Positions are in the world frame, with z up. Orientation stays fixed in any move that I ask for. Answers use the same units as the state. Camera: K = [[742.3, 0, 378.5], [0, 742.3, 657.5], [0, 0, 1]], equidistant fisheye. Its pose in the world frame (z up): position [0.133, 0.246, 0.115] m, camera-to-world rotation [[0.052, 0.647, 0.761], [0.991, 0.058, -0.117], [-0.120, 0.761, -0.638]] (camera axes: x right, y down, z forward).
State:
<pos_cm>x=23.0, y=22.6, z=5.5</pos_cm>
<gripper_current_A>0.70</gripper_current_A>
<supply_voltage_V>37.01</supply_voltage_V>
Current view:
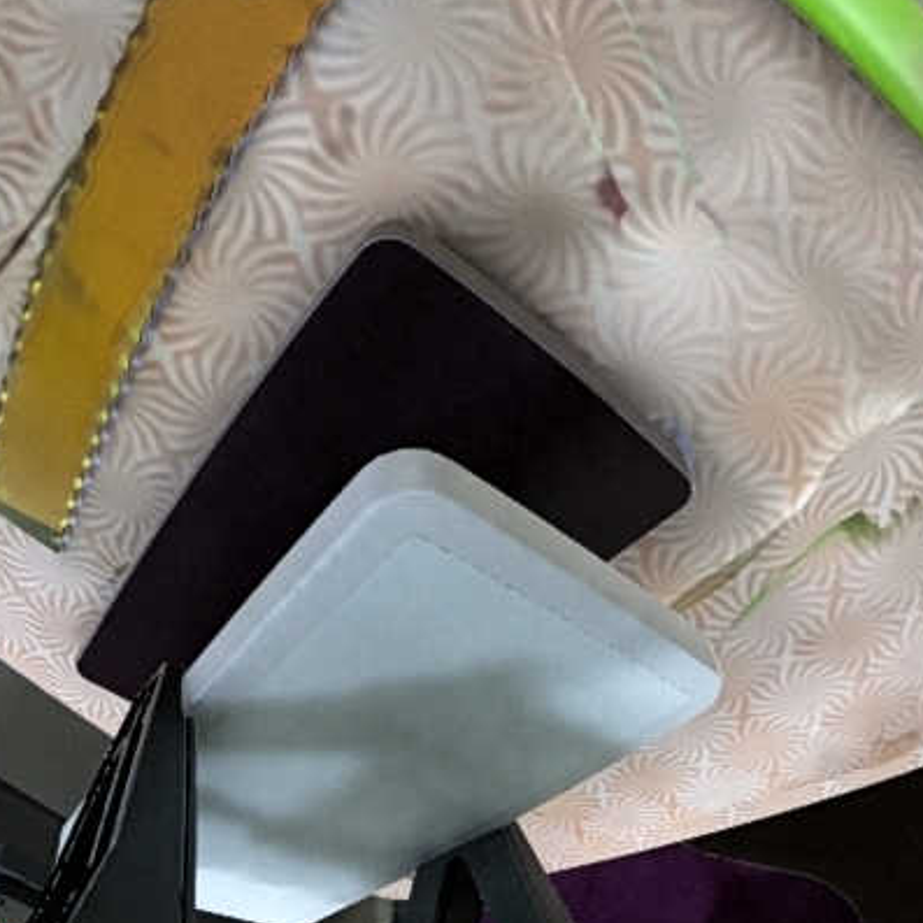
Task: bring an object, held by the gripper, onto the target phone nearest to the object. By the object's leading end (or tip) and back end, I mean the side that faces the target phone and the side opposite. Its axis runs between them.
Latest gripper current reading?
0.70 A
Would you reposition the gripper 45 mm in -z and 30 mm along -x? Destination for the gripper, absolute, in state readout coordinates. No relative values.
x=20.0, y=22.6, z=1.0
